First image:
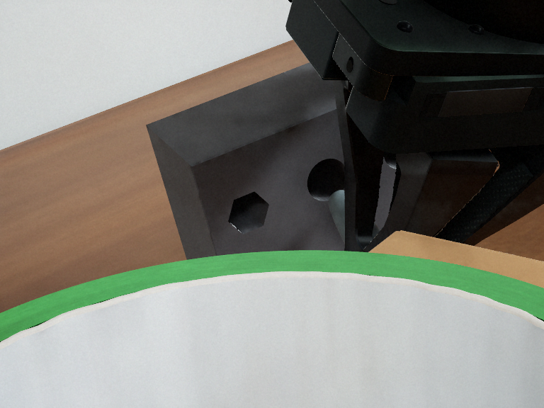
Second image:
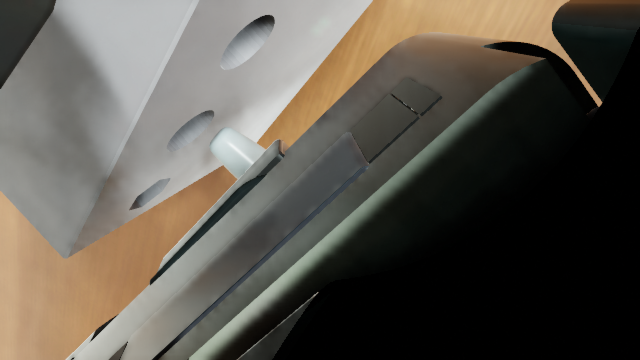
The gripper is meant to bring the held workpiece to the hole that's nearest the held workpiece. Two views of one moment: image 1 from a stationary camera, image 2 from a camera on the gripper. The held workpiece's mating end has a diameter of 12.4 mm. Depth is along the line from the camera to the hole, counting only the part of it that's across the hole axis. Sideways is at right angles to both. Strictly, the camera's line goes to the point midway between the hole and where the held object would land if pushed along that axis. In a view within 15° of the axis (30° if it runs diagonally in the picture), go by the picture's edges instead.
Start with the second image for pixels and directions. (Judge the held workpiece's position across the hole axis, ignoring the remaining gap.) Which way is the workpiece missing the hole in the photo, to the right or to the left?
It's missing it to the right.
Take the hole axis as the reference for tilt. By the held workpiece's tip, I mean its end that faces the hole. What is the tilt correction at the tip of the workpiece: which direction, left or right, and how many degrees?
Right, 8.2°
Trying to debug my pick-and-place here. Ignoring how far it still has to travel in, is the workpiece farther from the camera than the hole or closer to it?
Farther
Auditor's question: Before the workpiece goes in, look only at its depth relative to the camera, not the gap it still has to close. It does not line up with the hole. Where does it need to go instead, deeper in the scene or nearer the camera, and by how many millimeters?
Nearer the camera, 3 mm
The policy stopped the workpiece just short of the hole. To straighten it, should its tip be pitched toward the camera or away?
Its tip should be pitched away from the camera.
